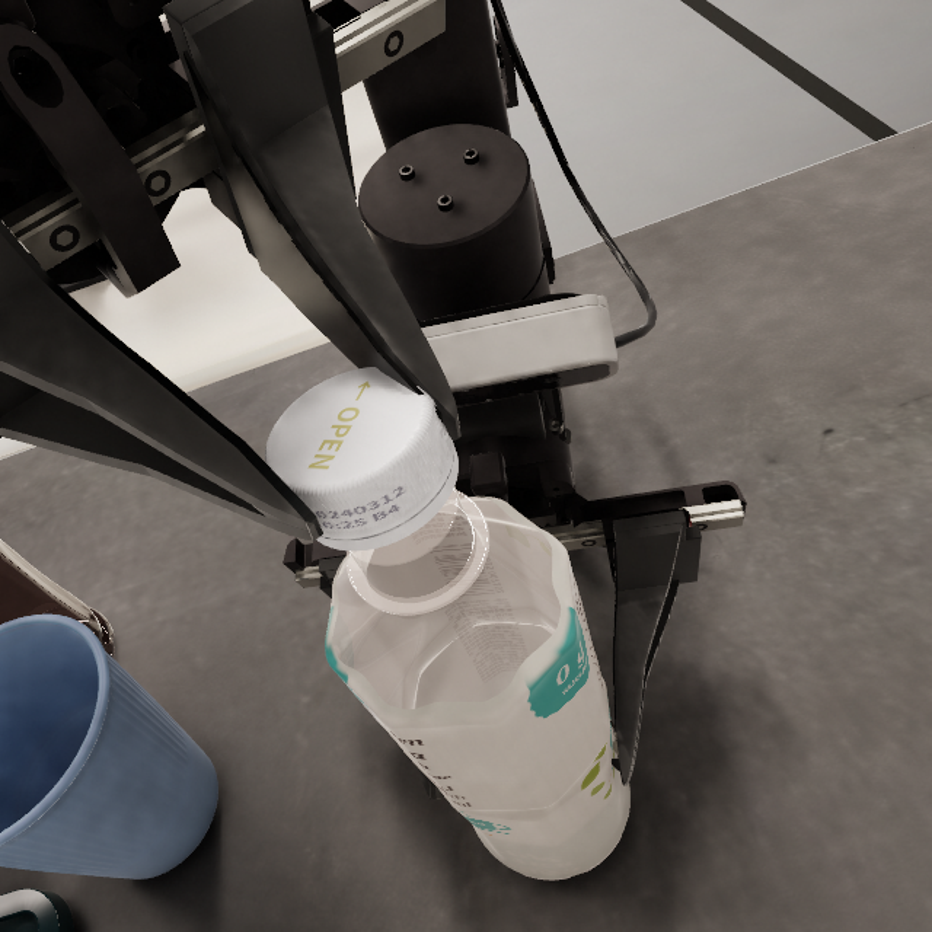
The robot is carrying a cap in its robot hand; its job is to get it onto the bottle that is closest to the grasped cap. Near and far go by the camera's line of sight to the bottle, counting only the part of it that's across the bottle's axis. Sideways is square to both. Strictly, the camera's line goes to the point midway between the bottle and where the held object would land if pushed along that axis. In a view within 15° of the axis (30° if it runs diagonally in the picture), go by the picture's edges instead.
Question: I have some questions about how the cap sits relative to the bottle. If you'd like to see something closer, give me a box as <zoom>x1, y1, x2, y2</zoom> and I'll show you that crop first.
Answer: <zoom>250, 300, 600, 650</zoom>
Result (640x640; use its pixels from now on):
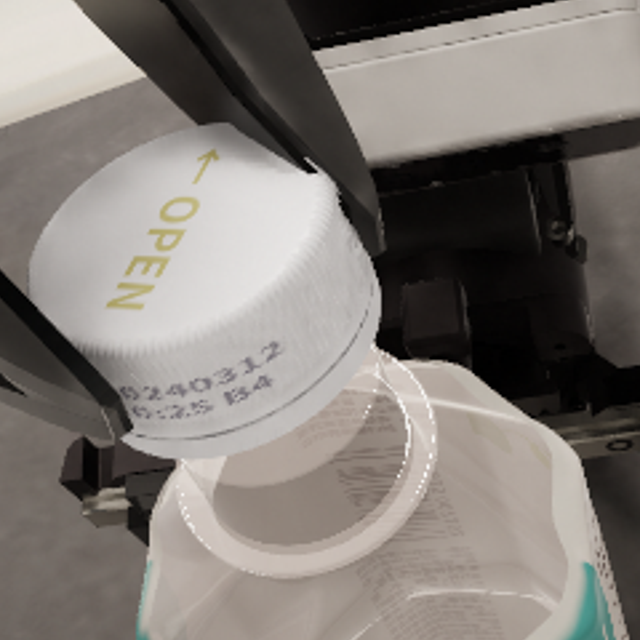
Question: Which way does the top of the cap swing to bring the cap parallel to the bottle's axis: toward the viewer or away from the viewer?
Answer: Toward
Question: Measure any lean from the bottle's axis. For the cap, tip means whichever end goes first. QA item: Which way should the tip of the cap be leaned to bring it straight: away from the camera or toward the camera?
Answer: The tip should be leaned 6° away from the camera.
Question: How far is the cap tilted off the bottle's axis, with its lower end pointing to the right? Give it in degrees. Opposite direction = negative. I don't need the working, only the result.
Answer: 1
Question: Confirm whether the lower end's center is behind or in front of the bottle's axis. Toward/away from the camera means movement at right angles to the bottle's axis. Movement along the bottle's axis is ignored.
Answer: In front
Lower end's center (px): (235, 335)
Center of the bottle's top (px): (269, 386)
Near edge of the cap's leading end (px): (287, 435)
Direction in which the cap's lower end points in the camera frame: [0.28, 0.66, 0.69]
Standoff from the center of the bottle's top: 15 mm
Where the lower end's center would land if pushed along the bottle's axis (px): (279, 419)
